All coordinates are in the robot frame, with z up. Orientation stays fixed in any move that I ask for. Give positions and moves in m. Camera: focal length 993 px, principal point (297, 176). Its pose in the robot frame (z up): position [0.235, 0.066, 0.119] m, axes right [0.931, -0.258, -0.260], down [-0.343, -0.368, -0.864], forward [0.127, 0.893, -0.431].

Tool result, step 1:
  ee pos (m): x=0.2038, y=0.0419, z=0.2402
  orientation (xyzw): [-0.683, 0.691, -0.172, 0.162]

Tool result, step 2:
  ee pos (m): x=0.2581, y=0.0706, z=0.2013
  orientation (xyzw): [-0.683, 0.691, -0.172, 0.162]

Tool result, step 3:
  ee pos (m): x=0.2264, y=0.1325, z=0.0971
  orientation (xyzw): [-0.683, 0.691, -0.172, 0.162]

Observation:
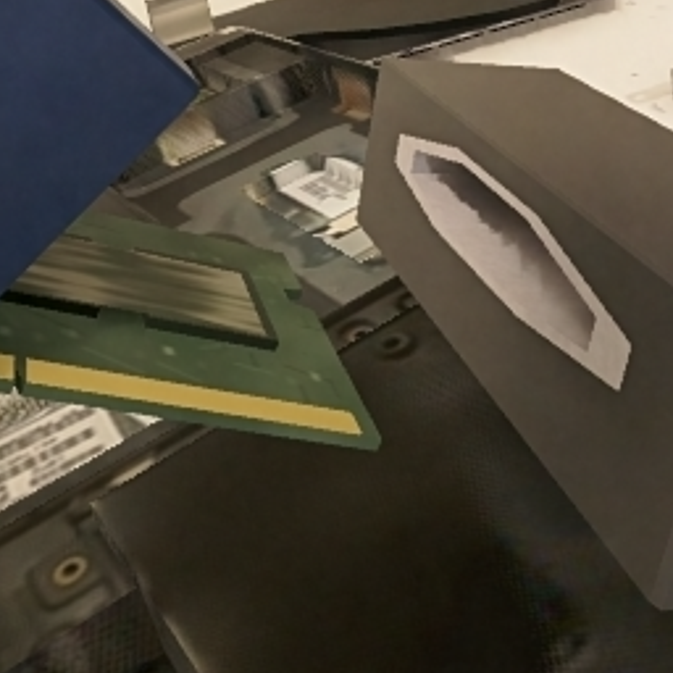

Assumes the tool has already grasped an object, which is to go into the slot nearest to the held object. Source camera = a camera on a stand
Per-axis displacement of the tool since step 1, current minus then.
x=0.0226, y=0.0906, z=-0.1431
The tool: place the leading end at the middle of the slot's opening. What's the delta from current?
x=0.0155, y=0.0002, z=0.0038
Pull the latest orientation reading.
[-0.683, 0.691, -0.172, 0.162]
